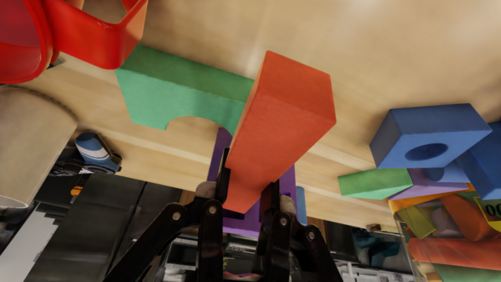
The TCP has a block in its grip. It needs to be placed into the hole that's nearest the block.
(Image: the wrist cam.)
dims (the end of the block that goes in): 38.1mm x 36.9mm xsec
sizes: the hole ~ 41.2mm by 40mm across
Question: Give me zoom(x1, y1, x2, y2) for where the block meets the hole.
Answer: zoom(130, 80, 290, 240)
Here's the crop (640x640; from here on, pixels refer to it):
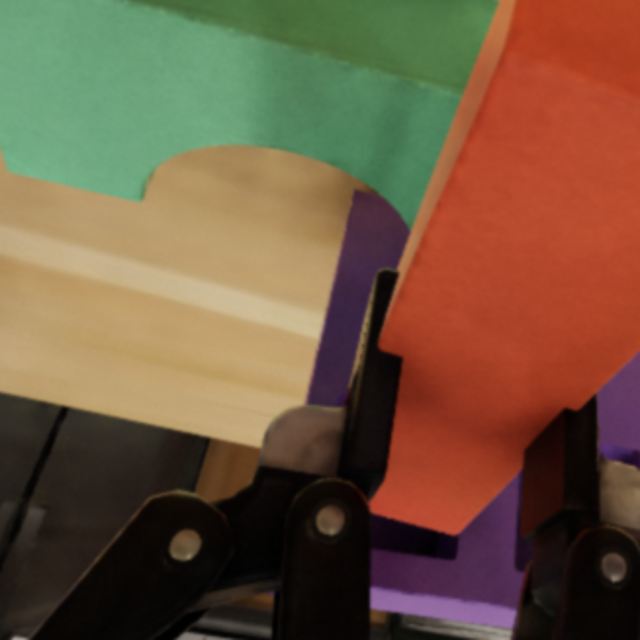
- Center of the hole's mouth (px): (396, 473)
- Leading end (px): (407, 449)
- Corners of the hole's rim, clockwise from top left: (340, 391), (471, 417), (457, 561), (309, 538)
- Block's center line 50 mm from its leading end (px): (454, 373)
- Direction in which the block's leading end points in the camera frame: [-0.29, 0.55, 0.79]
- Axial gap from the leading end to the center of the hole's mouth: 12 mm
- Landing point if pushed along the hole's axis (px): (398, 462)

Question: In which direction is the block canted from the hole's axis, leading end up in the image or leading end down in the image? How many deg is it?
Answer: Down, 1°

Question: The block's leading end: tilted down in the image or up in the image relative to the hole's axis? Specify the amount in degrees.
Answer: Down, 1°

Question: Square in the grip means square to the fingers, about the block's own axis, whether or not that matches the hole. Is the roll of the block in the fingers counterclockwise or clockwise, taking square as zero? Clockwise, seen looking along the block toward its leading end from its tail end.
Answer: Clockwise

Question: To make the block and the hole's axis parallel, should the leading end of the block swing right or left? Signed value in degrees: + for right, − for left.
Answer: -1

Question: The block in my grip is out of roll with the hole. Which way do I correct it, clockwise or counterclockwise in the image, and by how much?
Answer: Counterclockwise, by 6°.

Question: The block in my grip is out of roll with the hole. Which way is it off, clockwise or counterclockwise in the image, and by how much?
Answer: Clockwise, by 6°.
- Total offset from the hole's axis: 3 mm
